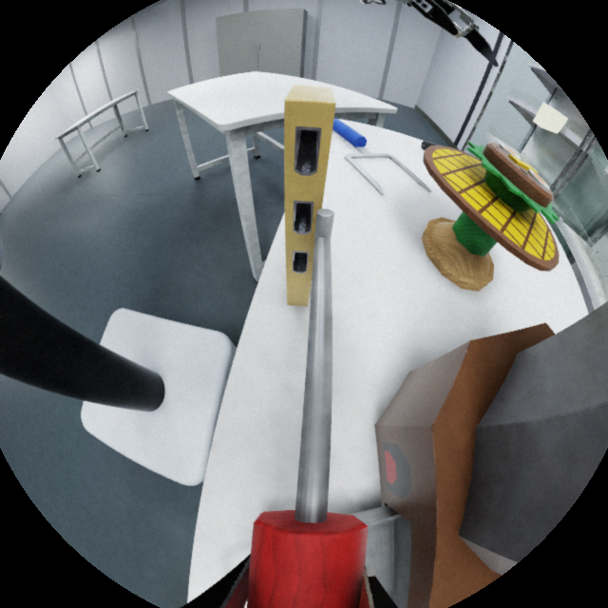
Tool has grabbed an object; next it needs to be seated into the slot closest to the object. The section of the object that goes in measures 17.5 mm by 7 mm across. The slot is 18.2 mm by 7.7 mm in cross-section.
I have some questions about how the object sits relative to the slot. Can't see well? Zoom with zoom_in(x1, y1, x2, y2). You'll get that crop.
zoom_in(190, 170, 400, 380)
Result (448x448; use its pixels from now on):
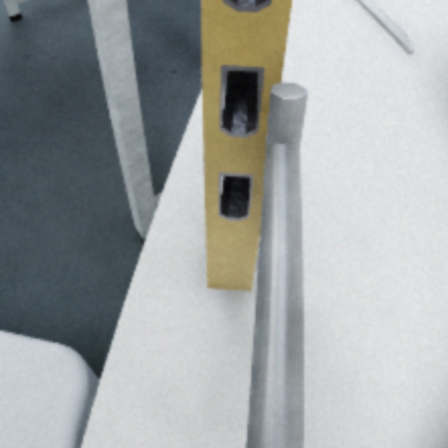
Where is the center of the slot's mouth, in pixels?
[240, 103]
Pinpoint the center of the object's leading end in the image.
[285, 118]
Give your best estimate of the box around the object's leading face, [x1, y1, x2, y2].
[266, 80, 303, 152]
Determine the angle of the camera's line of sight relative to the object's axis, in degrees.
31°
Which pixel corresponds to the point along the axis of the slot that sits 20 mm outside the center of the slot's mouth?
[235, 173]
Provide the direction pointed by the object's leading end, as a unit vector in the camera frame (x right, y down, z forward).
[0.07, -0.77, 0.64]
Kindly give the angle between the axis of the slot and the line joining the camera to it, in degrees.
42°
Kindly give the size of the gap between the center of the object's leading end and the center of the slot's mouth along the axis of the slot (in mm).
4.7 mm
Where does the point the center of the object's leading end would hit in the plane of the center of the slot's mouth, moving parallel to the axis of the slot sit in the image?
[284, 103]
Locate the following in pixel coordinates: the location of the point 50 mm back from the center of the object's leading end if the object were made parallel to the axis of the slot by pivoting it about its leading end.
[284, 349]
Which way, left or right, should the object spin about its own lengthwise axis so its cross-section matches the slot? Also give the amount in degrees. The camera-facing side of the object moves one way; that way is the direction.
Right, 1°
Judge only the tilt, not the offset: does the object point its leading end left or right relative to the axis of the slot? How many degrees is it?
Right, 1°
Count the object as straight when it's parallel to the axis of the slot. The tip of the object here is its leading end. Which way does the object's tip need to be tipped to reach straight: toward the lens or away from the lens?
Toward the lens, by 12°.
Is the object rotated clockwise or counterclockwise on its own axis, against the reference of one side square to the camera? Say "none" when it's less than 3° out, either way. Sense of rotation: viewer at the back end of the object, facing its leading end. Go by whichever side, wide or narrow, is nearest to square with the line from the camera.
Clockwise
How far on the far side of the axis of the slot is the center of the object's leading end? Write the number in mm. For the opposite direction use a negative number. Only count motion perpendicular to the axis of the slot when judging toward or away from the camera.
-0.6
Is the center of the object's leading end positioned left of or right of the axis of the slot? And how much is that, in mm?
Right, 9.4 mm
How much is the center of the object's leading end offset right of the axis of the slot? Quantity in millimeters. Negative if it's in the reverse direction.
9.4
